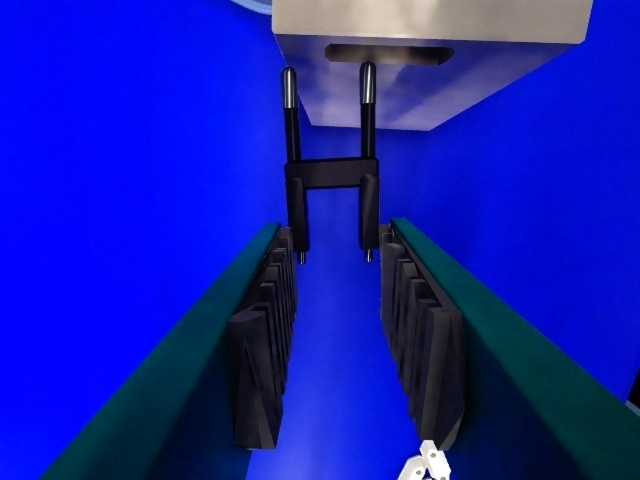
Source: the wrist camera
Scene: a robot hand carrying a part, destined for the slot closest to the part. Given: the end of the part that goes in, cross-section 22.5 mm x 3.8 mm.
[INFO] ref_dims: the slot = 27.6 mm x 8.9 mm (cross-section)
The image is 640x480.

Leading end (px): (327, 64)
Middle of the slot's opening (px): (387, 55)
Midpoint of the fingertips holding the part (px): (336, 262)
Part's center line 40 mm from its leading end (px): (333, 230)
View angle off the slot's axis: 68 degrees
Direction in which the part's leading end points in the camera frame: [-0.05, -0.96, -0.27]
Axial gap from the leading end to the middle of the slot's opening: 1.1 mm
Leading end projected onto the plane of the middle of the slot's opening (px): (327, 59)
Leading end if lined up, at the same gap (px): (386, 60)
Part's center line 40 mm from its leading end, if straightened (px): (318, 232)
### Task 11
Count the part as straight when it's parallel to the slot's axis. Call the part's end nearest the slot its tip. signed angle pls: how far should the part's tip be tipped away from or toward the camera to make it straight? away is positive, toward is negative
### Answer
+5°
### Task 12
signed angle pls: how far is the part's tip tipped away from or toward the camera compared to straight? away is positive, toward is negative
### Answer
-5°
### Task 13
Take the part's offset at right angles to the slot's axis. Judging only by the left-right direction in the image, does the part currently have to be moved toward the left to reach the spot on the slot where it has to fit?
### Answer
No
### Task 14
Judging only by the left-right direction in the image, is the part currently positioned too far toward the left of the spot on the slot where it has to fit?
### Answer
Yes
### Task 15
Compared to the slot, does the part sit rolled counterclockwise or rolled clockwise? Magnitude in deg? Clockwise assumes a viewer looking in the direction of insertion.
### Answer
Clockwise, 1 degree
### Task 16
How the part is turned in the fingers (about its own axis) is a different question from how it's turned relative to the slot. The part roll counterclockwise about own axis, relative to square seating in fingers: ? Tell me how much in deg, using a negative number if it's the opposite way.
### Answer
1
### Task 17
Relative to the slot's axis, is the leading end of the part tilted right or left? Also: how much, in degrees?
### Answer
Left, 6 degrees
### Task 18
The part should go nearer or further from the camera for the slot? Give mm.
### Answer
Nearer, 2.9 mm.
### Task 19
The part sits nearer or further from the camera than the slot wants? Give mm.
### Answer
Further, 2.9 mm.
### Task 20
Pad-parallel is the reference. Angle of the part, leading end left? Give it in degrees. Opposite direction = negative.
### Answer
0
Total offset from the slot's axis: 13.6 mm
